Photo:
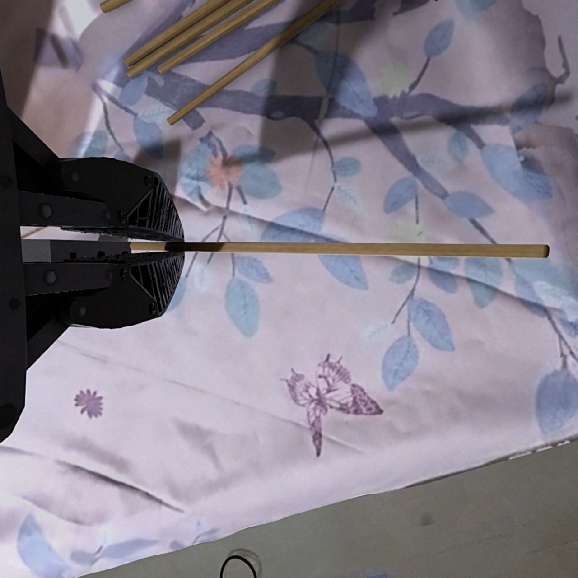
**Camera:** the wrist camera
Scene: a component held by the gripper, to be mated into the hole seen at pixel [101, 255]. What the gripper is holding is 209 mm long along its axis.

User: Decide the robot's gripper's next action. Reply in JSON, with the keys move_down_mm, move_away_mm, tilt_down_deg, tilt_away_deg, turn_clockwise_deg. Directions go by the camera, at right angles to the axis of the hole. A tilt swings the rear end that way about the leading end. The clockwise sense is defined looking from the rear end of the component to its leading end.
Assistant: {"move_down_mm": 6.3, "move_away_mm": 6.5, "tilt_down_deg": 0, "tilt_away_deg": -3, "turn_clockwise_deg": 0}
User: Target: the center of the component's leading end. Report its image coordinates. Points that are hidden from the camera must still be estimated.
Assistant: (132, 246)
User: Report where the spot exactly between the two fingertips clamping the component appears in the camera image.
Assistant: (176, 246)
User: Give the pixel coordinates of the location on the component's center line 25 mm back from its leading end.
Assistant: (169, 246)
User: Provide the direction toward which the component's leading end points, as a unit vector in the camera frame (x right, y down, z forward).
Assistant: [-0.96, -0.04, 0.27]
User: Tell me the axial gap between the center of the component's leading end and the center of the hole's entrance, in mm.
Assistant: 30.9 mm
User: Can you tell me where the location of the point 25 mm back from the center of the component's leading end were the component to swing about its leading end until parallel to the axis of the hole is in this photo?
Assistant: (167, 246)
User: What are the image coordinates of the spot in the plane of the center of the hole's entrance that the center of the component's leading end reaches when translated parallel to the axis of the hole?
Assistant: (92, 245)
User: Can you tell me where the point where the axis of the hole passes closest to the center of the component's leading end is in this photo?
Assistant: (140, 257)
